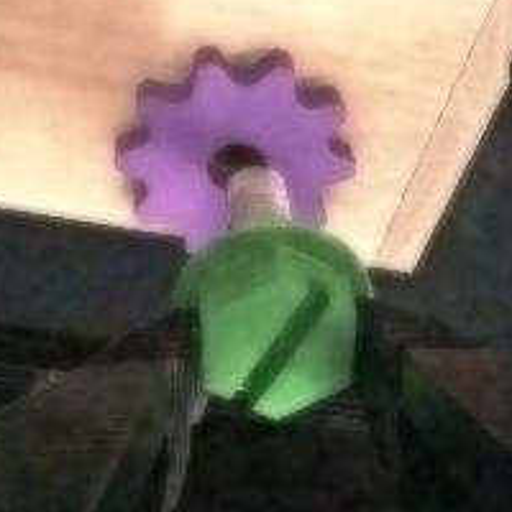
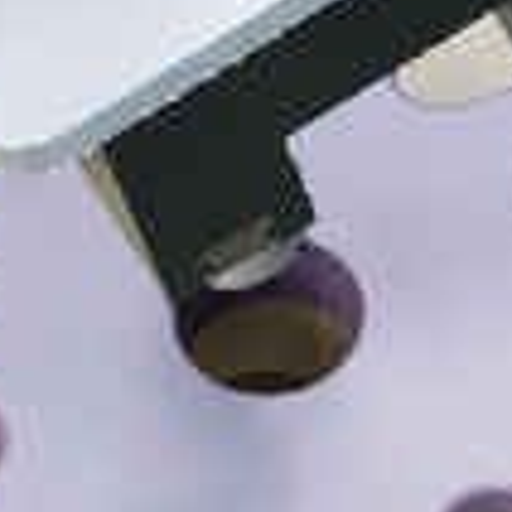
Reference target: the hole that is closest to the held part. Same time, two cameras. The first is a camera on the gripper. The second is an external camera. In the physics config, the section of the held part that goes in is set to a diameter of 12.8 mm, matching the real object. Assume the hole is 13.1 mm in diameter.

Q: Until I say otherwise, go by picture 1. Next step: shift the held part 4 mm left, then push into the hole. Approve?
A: Not yet. Tilt the held part's back end 9 deg away from the camera, pivoting on its leading end. Then make that move, and slide it straight in.
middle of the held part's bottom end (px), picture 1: (258, 186)
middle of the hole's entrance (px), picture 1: (237, 169)
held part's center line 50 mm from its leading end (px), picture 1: (278, 319)
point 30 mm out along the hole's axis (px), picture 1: (247, 255)
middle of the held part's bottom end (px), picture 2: (235, 216)
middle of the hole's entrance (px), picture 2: (269, 313)
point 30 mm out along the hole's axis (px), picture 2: (250, 77)
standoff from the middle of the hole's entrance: 7 mm
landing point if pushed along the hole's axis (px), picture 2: (240, 271)
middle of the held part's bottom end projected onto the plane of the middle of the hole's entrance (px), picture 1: (255, 167)

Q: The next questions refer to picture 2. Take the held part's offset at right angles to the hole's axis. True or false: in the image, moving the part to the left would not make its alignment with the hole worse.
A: False

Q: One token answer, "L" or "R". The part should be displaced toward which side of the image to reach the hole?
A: R

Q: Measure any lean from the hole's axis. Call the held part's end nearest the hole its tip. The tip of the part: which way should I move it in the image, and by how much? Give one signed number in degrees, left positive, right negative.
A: 8°
